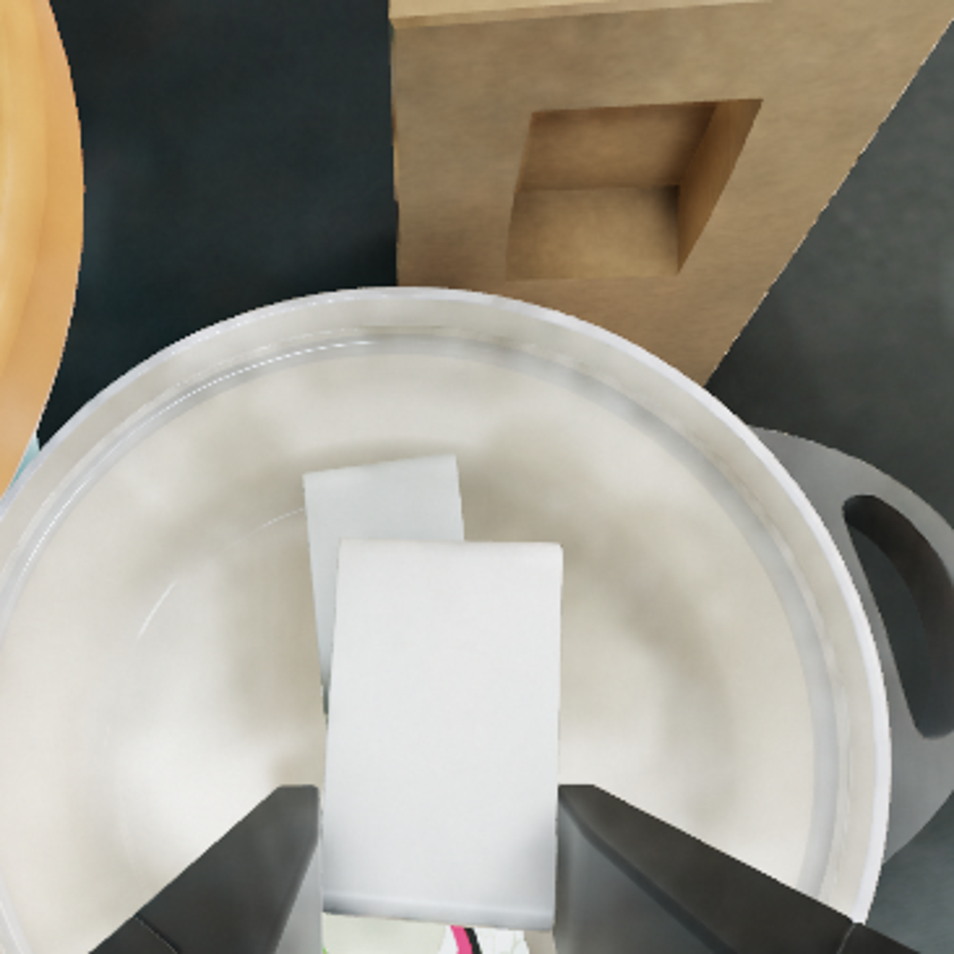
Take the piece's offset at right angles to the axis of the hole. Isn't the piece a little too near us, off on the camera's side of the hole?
Yes

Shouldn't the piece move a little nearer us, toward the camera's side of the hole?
No

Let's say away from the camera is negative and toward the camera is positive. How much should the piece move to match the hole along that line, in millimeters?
-6.2 mm

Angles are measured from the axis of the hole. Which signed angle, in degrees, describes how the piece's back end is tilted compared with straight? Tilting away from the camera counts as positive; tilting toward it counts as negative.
-5.6°

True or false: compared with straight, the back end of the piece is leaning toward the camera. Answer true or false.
true

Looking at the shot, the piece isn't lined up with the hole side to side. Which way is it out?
Left

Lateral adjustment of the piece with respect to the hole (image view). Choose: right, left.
Right
